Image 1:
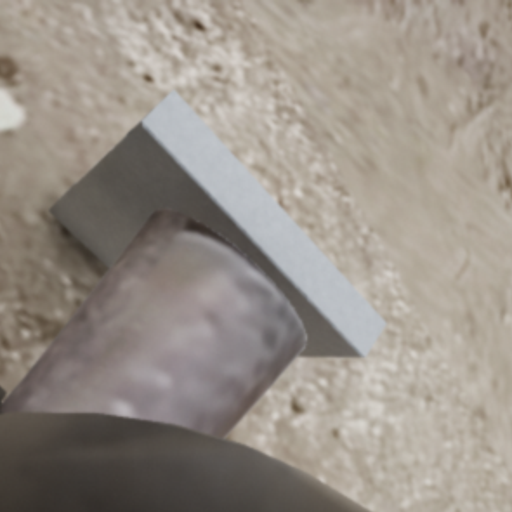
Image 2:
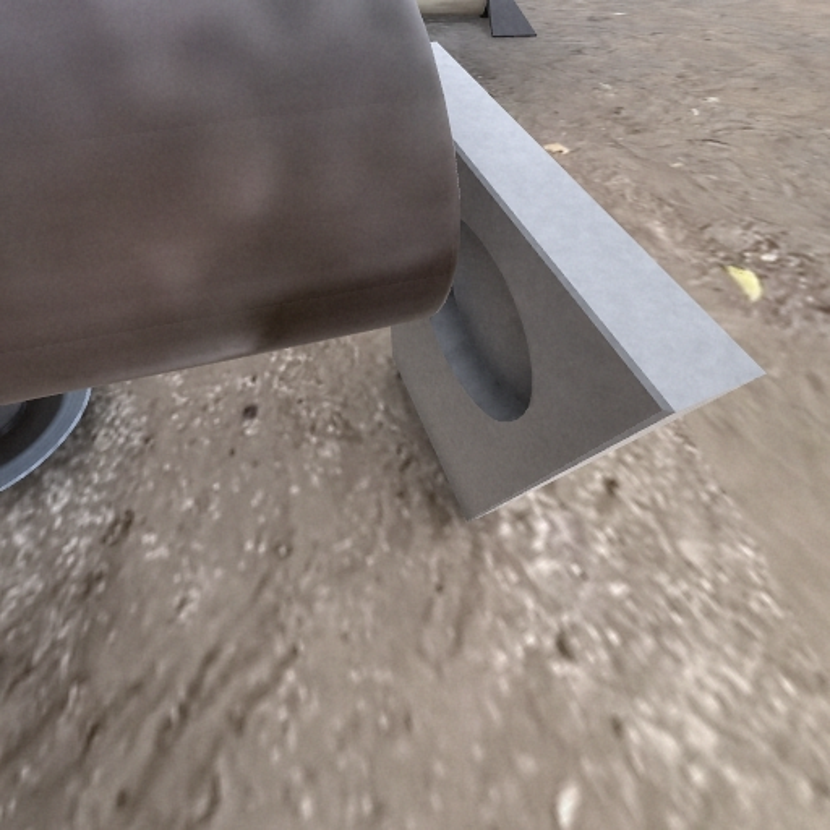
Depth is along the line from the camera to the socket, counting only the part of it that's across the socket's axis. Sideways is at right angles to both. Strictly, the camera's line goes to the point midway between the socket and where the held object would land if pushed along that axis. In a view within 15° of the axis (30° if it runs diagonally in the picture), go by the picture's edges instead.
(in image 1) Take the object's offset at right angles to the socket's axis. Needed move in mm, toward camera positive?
-33.7 mm

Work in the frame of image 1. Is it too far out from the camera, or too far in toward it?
Too far in toward the camera, 33.7 mm.

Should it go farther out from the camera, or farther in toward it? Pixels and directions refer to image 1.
Farther out from the camera, 33.7 mm.
